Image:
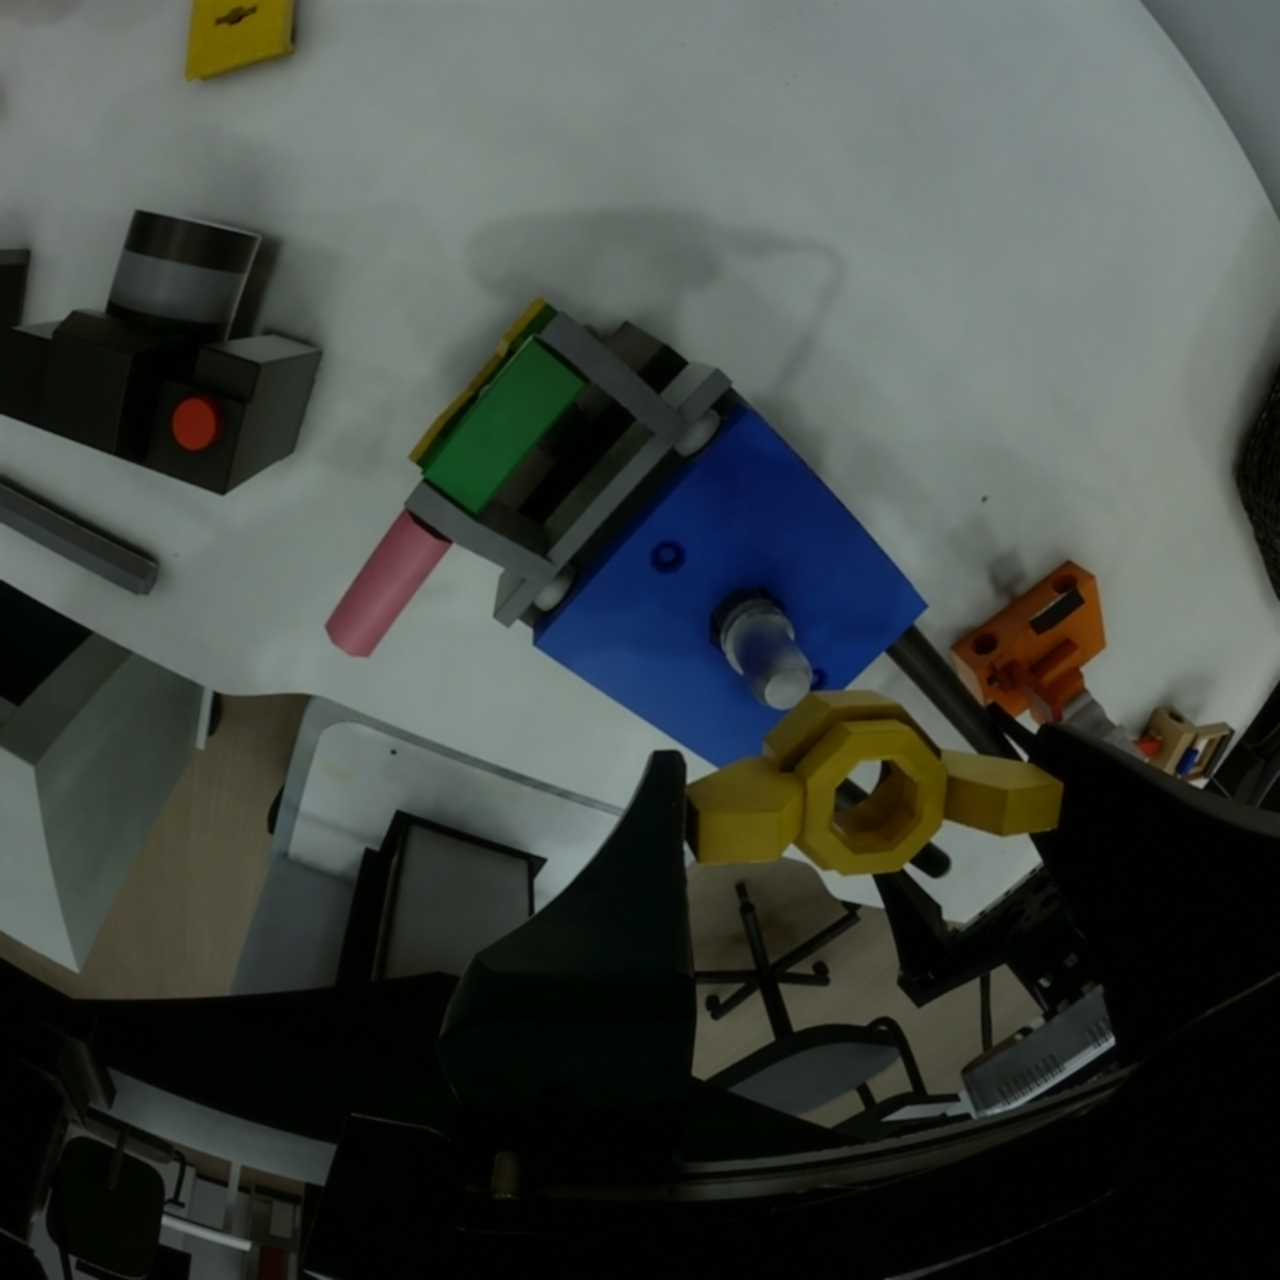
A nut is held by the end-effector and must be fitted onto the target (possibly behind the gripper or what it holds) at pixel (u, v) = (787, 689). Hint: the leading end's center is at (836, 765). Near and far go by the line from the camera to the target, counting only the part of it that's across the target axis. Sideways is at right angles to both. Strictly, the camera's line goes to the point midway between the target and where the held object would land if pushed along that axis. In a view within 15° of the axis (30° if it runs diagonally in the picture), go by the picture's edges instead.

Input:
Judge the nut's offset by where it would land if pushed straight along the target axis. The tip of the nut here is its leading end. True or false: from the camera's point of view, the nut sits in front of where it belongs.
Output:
False
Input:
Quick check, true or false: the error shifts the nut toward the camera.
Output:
False
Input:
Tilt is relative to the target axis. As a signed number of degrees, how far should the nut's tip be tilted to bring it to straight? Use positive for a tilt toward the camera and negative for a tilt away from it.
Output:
+25°
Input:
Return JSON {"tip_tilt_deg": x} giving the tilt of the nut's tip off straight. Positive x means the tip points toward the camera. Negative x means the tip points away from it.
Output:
{"tip_tilt_deg": -25}
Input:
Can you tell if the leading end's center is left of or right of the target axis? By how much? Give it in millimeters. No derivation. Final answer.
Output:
right, 0.7 mm
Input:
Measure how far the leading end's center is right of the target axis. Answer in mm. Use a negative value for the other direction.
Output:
0.7
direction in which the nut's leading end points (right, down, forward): [0.00, -0.08, 1.00]
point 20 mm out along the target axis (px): (816, 738)
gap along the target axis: 25.6 mm
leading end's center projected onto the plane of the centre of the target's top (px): (798, 701)
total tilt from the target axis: 25°
